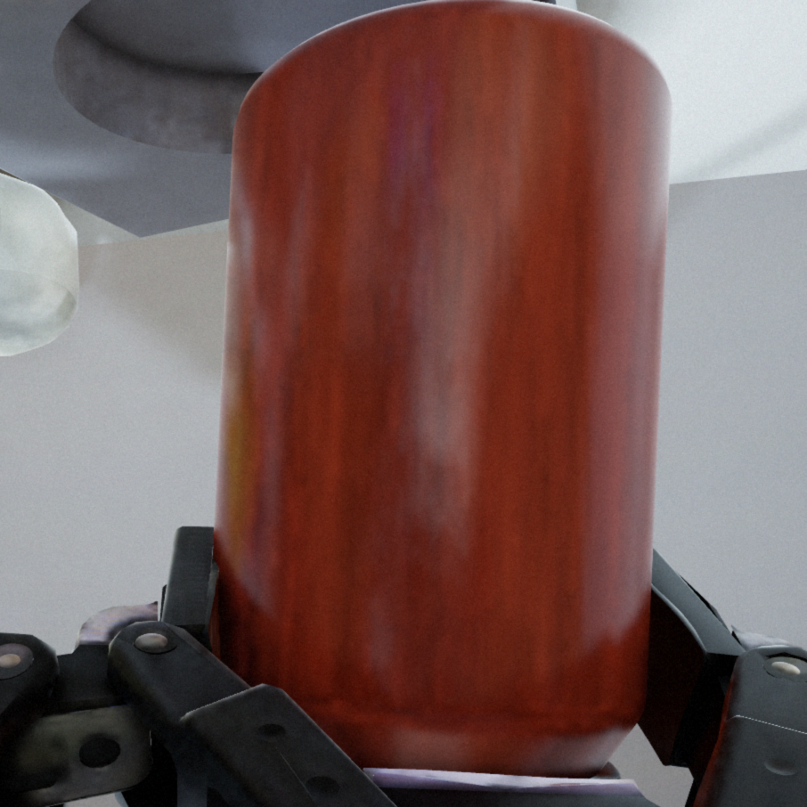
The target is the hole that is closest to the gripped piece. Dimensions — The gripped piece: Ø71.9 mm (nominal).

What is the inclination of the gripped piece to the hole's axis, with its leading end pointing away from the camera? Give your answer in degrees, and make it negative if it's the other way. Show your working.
If it were straight, the gripped piece would be seen about 68° from end-on
It's seen about 63° from end-on
Its back end leans 68 - 63 = 5° towards the camera, so its leading end points away from the camera
Final answer: +5
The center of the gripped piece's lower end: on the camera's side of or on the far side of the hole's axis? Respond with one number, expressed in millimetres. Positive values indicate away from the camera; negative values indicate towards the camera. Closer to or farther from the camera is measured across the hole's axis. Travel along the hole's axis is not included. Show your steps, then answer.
Leading end at [441, 121], hole at [254, 72]
Gap along the axis ≈ 14.8 mm
Pushed straight in, it lands at [438, 32]
Its miss has a component of 16.2 px towards the camera
Scale that way ≈ 2.85 px/mm
Offset = 16.2 / 2.85 = 5.7 mm
Final answer: -5.7
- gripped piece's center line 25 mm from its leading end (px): [435, 265]
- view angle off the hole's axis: 64°
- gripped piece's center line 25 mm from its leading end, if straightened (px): [447, 268]
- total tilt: 7°
